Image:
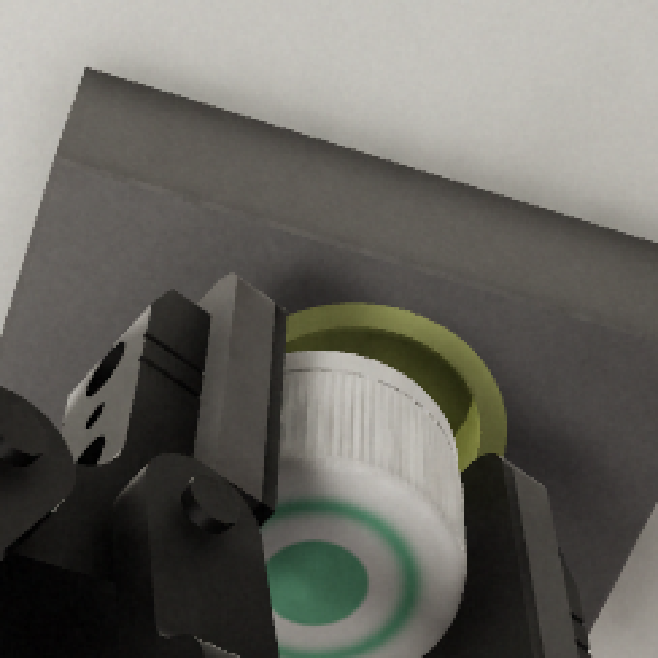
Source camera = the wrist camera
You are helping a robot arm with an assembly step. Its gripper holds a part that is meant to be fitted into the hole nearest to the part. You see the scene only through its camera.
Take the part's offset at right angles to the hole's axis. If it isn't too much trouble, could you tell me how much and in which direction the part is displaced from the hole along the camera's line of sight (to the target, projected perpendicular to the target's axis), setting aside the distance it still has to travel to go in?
16 mm toward the camera
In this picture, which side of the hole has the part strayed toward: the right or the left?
It has strayed toward the left.
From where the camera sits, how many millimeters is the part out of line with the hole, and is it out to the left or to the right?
4 mm, to the left
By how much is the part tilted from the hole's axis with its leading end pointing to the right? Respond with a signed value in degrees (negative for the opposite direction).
1
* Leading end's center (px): (319, 464)
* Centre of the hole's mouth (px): (353, 435)
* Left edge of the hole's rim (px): (226, 433)
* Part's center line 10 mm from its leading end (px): (317, 522)
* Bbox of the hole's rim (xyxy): [226, 326, 479, 536]
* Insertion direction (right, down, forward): [-0.01, -0.44, 0.90]
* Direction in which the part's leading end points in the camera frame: [0.00, -0.45, 0.89]
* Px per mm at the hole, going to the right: 7.8
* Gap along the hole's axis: 29 mm
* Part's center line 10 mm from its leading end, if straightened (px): (318, 522)
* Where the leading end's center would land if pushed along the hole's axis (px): (323, 326)
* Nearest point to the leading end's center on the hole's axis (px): (353, 582)
